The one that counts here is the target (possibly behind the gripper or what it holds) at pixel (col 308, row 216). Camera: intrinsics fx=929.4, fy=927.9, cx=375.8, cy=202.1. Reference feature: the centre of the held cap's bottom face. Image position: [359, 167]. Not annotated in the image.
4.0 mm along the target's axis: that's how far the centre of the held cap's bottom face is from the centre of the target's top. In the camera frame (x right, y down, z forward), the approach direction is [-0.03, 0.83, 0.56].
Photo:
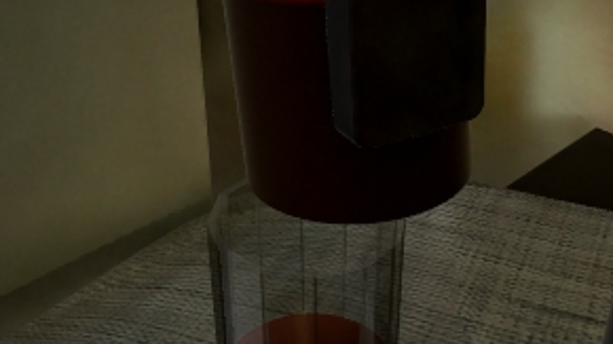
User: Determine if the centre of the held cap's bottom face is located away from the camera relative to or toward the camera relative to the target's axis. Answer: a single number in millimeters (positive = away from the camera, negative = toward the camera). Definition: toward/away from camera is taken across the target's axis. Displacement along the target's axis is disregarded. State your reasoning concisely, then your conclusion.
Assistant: Lower end at [359, 167], target at [308, 216]
Gap along the axis ≈ 4.0 mm
Pushed straight on, it lands at [359, 186]
Its miss has a component of 30.3 px away from the camera
Scale that way ≈ 3.28 px/mm
Offset = 30.3 / 3.28 = 9.2 mm
Answer: 9.2
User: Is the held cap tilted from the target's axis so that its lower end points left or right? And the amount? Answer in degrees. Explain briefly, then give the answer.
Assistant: Lower end at [359, 167]
10 mm back along its center line: [357, 114]
If it were straight, that would be at [360, 116]
The difference has a component of 3.6 px left
At about 5.99 px/mm, that's 3.6 / 5.99 = 0.6 mm
Its upper end leans asin(0.6 / 10) = 3° that way, so its lower end points right
Answer: 3° right
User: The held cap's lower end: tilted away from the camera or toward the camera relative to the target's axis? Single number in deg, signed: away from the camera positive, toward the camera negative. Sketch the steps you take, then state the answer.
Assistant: Lower end at [359, 167]
10 mm back along its center line: [357, 114]
If it were straight, that would be at [360, 116]
The difference has a component of 2.1 px away from the camera
At about 2.9 px/mm, that's 2.1 / 2.9 = 0.7 mm
Its upper end leans asin(0.7 / 10) = 4° that way, so its lower end points toward the camera
Answer: -4
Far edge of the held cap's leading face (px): [357, 119]
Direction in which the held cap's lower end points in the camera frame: [0.03, 0.86, 0.50]
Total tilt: 5°
